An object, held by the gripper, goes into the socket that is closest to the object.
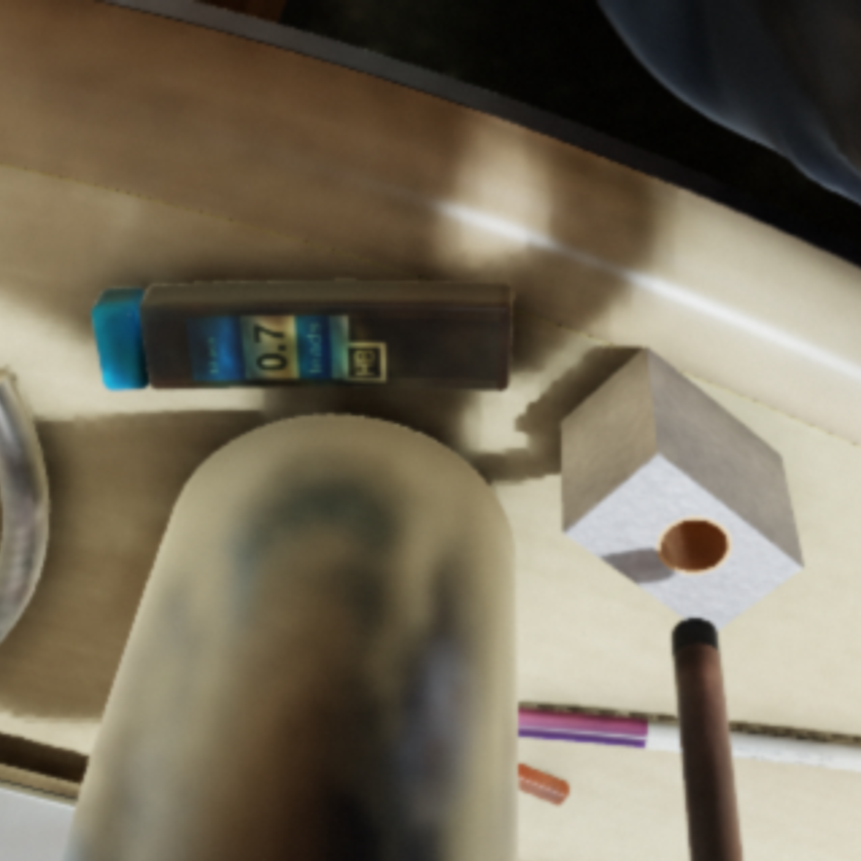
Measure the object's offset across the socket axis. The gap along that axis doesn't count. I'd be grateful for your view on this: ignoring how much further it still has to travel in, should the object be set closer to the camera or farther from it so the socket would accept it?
closer
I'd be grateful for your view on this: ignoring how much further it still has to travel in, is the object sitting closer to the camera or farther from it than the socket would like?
farther
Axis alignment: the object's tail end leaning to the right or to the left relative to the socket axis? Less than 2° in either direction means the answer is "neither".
neither
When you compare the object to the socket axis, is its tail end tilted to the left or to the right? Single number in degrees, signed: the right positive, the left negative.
0.3
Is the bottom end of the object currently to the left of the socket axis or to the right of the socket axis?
left
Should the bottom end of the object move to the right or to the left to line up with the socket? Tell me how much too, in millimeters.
right, 2 mm
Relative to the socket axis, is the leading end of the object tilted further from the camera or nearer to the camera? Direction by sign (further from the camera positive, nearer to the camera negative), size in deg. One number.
-3.2
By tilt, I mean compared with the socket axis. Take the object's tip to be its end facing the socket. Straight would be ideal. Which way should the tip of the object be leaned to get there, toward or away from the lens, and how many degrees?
Away from the lens, 3.2°
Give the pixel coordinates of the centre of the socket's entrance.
(694, 546)
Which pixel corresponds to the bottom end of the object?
(693, 631)
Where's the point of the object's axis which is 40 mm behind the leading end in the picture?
(712, 821)
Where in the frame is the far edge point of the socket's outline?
(697, 571)
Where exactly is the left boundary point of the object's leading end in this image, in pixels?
(670, 633)
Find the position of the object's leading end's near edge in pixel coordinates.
(692, 614)
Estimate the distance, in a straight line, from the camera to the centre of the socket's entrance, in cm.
24.7 cm
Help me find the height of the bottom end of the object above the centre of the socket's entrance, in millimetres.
18 mm
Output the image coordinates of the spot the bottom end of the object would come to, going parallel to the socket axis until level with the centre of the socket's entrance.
(686, 563)
